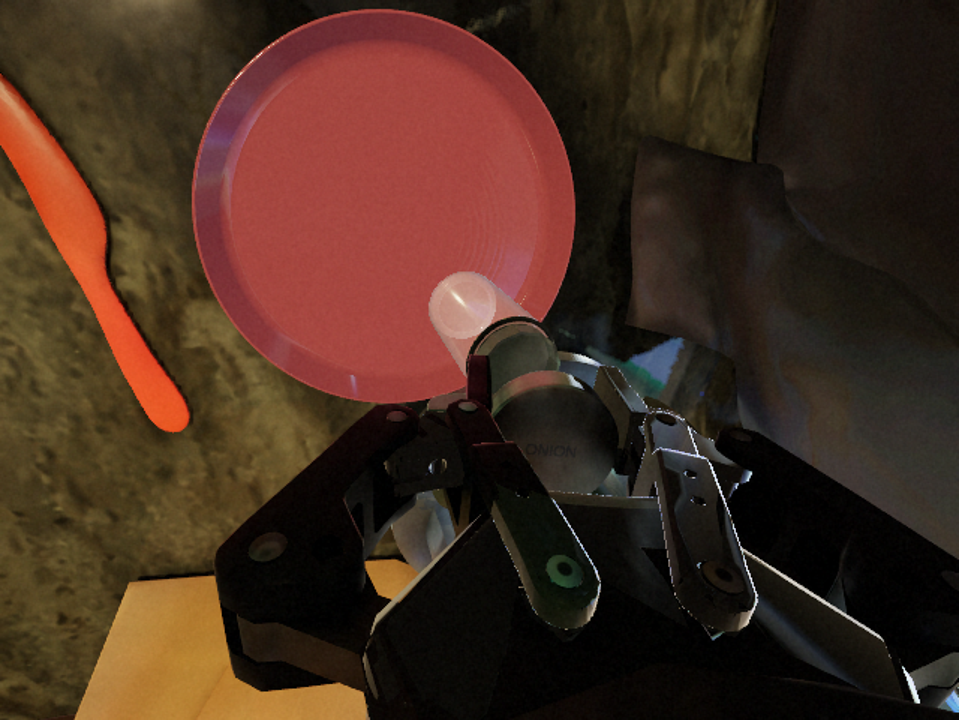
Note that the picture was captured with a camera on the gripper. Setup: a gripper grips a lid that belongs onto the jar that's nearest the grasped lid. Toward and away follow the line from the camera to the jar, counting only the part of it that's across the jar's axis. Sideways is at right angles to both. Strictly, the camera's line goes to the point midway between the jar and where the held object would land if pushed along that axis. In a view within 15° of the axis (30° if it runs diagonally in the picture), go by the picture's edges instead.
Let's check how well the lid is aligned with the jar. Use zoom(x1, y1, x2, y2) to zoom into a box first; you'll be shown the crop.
zoom(320, 260, 630, 570)
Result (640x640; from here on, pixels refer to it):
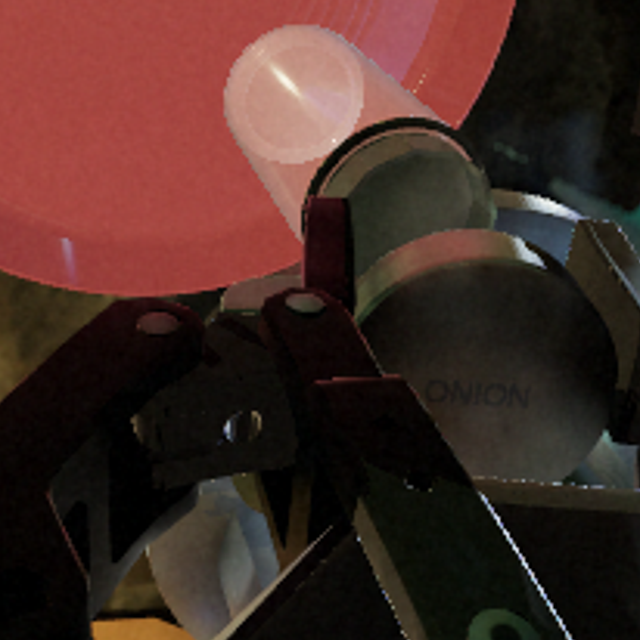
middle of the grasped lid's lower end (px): (462, 353)
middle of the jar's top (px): (415, 231)
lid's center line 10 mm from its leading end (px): (473, 383)
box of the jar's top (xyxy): [330, 149, 495, 308]
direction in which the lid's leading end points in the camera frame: [-0.03, -0.31, 0.95]
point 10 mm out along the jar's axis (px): (434, 253)
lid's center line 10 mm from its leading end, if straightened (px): (490, 389)
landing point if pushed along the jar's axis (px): (365, 229)
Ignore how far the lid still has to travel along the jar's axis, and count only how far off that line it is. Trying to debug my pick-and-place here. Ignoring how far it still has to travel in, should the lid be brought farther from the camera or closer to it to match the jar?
Farther
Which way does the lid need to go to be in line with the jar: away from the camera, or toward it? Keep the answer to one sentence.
It needs to go away from the camera.
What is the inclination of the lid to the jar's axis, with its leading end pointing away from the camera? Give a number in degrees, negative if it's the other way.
16
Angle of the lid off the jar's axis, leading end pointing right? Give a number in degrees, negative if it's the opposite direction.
8
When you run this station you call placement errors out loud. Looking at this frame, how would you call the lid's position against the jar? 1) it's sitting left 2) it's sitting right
1
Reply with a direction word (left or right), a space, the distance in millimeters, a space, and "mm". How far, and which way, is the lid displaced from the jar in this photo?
left 7.6 mm
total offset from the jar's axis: 11.3 mm
